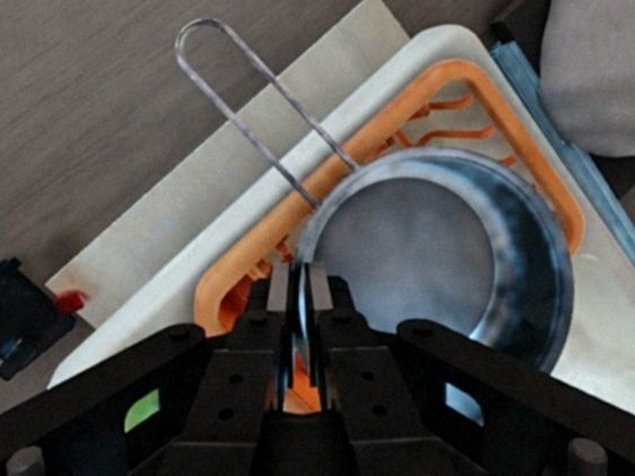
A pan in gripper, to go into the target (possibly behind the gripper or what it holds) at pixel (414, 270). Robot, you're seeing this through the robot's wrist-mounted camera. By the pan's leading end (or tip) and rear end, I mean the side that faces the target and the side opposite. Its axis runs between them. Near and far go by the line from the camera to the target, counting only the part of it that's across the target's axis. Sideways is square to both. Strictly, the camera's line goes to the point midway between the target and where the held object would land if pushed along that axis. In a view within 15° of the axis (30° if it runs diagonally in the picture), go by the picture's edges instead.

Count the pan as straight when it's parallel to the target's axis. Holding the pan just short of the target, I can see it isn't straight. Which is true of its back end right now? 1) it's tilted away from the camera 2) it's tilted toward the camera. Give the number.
2
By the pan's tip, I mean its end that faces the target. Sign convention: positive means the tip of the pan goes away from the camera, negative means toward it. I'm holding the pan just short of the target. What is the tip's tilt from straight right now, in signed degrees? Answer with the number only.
10.6
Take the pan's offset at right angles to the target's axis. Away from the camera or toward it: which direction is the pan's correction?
Away from the camera.
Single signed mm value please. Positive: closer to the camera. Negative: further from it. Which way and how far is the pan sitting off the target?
10.4
